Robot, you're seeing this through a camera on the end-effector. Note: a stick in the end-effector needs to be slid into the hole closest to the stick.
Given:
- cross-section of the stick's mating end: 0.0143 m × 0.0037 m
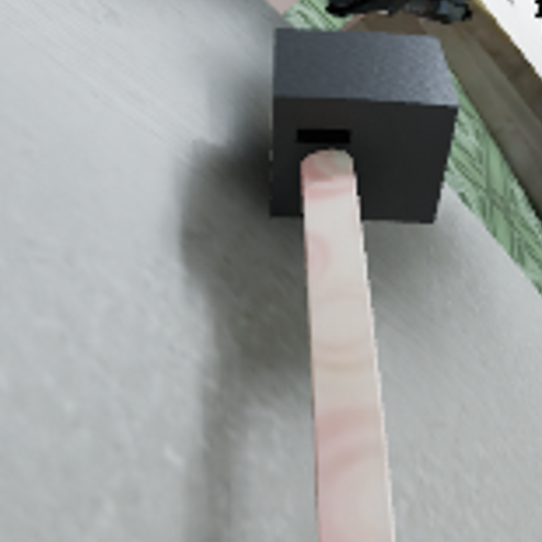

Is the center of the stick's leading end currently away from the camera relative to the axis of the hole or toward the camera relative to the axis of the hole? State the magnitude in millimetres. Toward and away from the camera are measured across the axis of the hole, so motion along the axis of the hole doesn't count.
away, 1.7 mm
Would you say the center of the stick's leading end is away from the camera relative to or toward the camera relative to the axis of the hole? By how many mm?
away, 1.7 mm
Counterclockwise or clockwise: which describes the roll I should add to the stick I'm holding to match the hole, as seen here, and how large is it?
Clockwise, 11°.
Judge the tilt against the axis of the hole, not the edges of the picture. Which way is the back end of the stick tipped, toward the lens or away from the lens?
Toward the lens
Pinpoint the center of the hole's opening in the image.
(323, 136)
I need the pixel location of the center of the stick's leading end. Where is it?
(326, 154)
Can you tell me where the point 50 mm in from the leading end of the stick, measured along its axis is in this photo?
(335, 266)
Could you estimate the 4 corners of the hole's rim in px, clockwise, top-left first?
(296, 127), (351, 130), (350, 144), (295, 142)
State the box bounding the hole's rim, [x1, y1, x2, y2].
[295, 127, 351, 144]
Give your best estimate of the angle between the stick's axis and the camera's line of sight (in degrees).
33 degrees
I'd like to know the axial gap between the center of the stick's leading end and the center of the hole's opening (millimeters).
7.2 mm
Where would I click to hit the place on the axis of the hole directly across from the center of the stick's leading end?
(324, 149)
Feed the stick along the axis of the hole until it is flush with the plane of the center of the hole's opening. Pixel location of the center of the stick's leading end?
(325, 140)
